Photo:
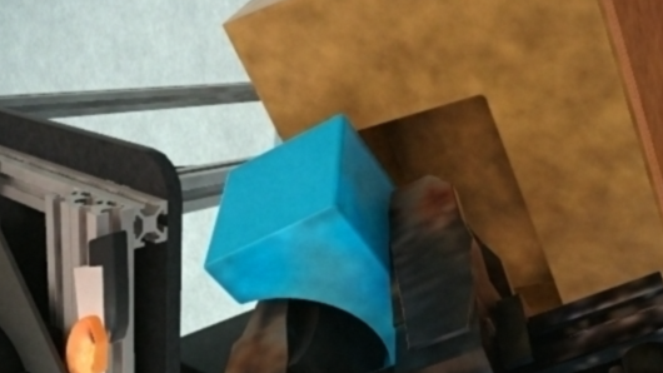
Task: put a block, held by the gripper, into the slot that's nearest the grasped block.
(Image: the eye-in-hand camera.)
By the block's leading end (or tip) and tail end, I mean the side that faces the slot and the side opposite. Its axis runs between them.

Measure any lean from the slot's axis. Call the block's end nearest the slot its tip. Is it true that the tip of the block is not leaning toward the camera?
No
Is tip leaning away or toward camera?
toward
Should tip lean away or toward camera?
away
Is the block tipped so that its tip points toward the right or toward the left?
Its tip points toward the left.
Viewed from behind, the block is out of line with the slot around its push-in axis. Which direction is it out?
Counterclockwise
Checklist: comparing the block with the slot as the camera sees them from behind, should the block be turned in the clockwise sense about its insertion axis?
Yes
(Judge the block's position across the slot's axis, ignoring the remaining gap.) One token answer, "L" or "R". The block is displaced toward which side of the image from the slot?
L
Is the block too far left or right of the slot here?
left
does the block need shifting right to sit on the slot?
yes
